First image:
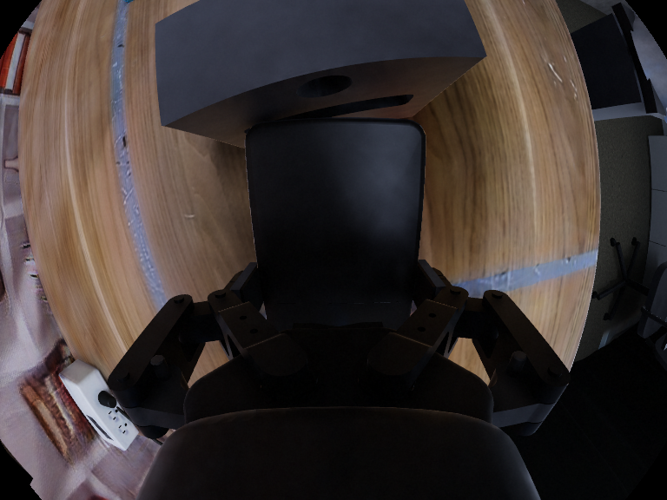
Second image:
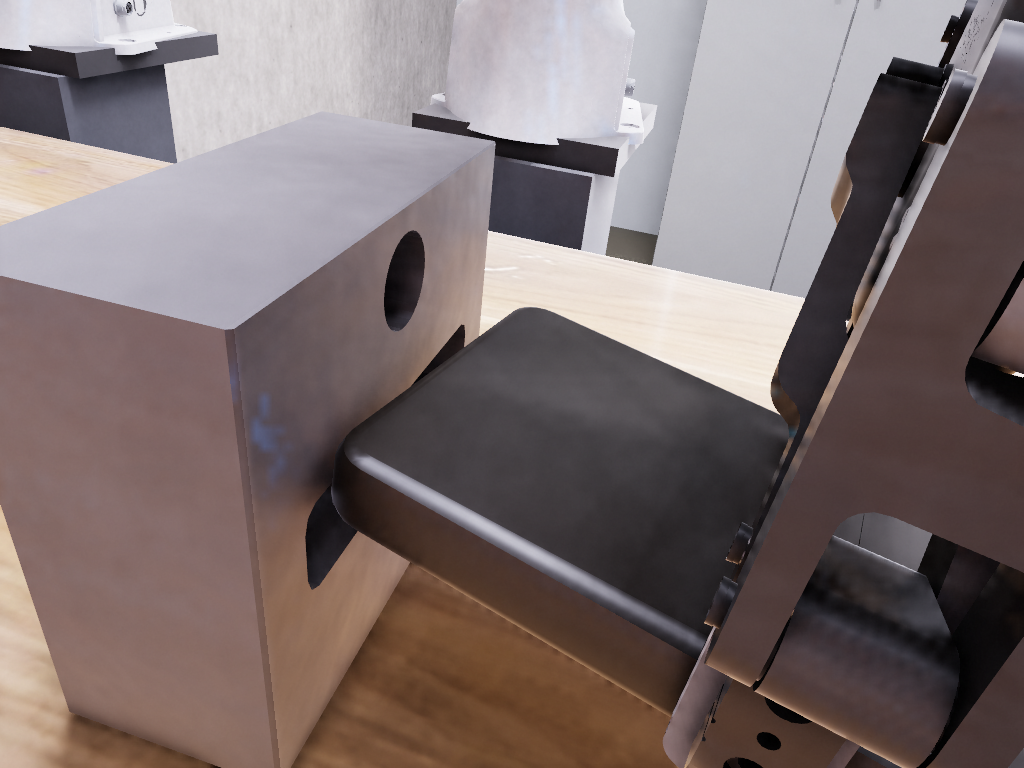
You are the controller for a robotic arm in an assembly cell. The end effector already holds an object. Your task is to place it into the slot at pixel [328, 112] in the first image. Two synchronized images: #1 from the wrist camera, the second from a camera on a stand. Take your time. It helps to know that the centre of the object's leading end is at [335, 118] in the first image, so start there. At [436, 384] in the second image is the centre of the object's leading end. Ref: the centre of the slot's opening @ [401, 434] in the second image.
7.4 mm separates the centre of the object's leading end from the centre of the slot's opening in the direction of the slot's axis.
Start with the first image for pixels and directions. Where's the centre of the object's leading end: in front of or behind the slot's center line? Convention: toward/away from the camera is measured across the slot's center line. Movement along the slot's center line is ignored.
In front
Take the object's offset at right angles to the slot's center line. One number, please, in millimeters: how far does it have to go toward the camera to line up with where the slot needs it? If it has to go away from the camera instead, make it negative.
-15 mm
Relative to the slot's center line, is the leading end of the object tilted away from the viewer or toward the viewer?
Toward
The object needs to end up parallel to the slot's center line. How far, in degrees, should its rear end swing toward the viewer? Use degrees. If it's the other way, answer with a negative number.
7
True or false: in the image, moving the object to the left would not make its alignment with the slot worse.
True
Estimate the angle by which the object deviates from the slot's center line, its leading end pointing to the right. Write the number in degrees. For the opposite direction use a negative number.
12
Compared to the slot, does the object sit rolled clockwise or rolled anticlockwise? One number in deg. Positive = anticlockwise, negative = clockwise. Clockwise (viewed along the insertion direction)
0
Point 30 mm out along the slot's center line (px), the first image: [341, 167]
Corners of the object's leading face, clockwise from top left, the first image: [250, 122], [420, 119], [411, 122], [259, 124]
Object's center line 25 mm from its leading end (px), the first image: [336, 170]
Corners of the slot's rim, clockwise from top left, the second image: [466, 318], [461, 383], [309, 600], [303, 516]
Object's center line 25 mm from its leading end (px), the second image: [531, 433]
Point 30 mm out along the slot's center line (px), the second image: [522, 465]
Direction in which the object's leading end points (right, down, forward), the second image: [-0.86, -0.42, 0.28]
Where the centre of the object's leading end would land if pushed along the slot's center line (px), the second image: [406, 377]
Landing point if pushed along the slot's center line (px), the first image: [331, 104]
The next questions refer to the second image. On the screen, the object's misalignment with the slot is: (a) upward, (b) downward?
(a) upward
